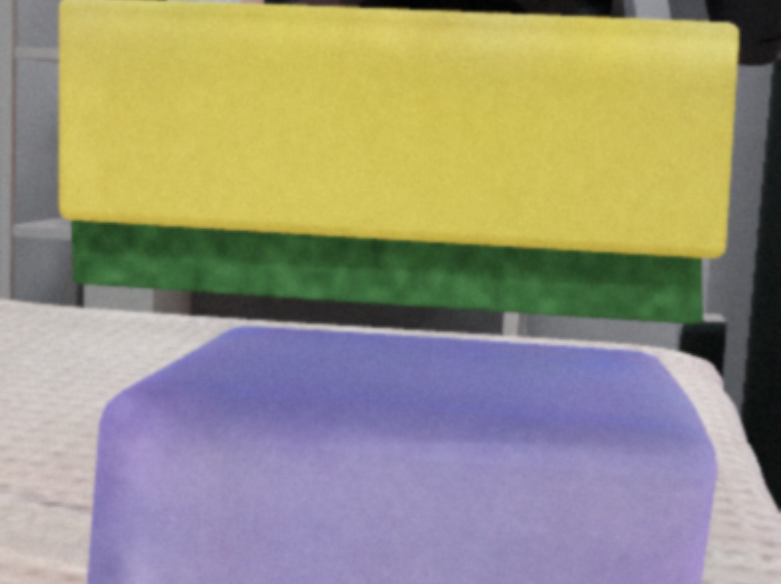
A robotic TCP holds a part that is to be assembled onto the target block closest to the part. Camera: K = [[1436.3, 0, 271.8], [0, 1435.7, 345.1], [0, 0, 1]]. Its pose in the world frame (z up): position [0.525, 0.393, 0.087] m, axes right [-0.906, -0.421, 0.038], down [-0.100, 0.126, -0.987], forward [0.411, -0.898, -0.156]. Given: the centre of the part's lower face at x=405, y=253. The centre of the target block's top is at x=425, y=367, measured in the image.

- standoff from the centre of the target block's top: 1.48 cm
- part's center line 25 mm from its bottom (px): x=417, y=67
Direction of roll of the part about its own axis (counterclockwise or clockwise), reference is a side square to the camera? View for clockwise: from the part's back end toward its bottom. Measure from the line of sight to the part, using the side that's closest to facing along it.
clockwise
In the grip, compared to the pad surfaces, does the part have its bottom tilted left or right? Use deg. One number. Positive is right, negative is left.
0
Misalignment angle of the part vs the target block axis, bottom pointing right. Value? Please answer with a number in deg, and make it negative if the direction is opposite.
-1
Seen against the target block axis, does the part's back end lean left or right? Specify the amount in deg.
right, 1°
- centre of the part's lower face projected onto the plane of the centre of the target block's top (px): x=399, y=360
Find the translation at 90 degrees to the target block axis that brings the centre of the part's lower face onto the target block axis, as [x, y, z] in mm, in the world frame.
[-4.9, 3.6, 0.0]
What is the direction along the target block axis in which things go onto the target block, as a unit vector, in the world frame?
[0.00, 0.00, -1.00]
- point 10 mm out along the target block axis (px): x=429, y=293
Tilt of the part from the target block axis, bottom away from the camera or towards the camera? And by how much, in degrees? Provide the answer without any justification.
away, 1°
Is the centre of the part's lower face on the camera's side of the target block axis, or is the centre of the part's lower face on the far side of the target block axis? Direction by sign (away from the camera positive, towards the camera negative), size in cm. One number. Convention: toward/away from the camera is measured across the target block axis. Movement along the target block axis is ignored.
0.50
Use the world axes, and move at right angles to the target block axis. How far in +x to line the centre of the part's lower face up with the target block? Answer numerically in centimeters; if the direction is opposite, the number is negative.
-0.49
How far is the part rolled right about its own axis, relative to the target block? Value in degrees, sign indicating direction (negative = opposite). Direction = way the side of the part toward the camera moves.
3
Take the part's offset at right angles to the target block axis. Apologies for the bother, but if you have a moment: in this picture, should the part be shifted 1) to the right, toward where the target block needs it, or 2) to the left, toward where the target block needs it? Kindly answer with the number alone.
1
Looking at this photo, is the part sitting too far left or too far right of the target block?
It's sitting too far left.
